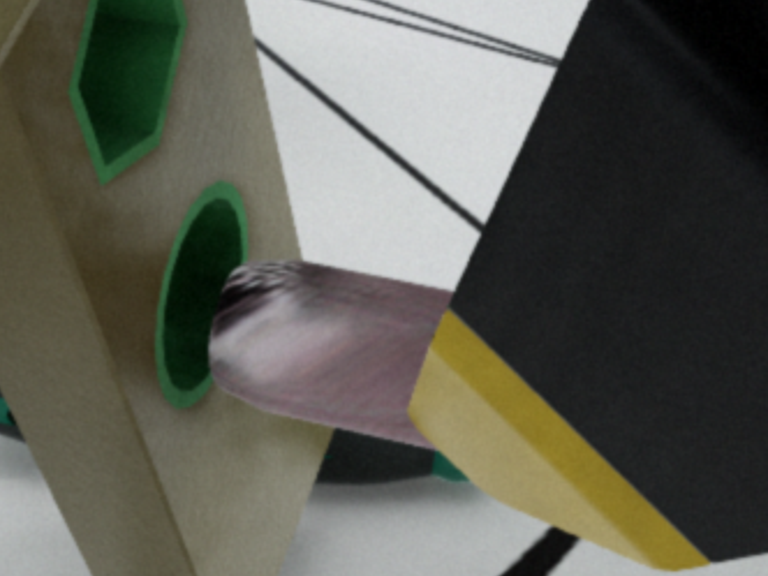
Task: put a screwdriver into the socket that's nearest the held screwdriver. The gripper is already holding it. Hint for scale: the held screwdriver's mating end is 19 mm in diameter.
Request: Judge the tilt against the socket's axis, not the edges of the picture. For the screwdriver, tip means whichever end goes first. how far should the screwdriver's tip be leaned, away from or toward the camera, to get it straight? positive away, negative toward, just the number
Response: +2°
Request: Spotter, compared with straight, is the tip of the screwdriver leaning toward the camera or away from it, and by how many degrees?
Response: Toward the camera, 2°
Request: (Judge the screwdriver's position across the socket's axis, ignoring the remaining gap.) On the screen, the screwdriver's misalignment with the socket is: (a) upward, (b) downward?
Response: (b) downward
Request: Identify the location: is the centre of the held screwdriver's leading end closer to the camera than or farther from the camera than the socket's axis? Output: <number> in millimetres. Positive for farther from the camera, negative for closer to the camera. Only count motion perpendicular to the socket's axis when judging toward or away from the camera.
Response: 4.3
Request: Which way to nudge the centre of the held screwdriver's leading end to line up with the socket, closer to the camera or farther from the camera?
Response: Closer
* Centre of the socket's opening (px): (204, 295)
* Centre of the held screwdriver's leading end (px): (222, 322)
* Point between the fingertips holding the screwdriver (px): (469, 410)
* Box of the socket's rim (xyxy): [162, 198, 242, 391]
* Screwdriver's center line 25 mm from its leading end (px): (415, 363)
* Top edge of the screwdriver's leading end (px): (235, 261)
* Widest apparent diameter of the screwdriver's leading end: 125 px
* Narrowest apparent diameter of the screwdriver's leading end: 38 px
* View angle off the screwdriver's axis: 72 deg
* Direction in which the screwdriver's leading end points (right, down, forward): [-0.95, -0.19, 0.25]
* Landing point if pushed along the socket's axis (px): (211, 320)
